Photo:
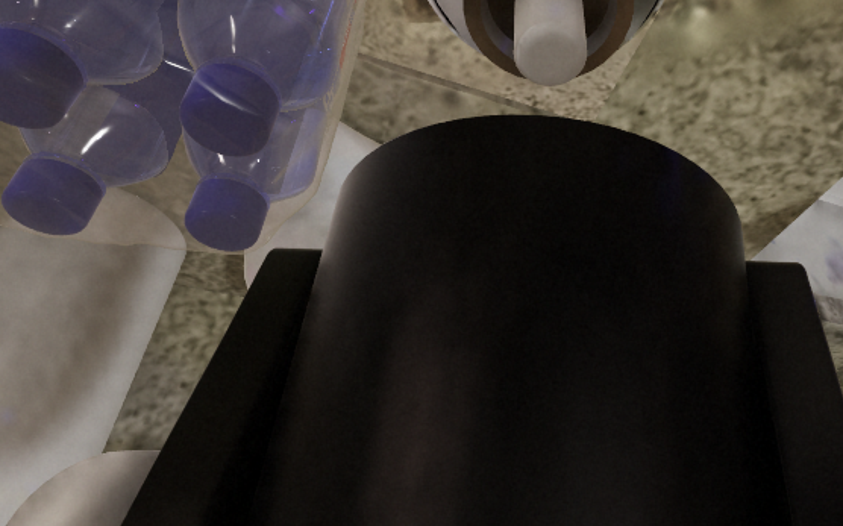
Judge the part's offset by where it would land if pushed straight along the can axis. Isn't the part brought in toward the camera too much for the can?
No
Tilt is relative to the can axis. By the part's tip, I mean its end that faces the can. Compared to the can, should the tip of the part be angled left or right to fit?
Left.
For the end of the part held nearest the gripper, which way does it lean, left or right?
left
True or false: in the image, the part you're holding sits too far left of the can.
True
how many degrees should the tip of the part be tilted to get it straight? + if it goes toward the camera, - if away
-7°
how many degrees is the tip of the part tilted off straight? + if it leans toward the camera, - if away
+7°
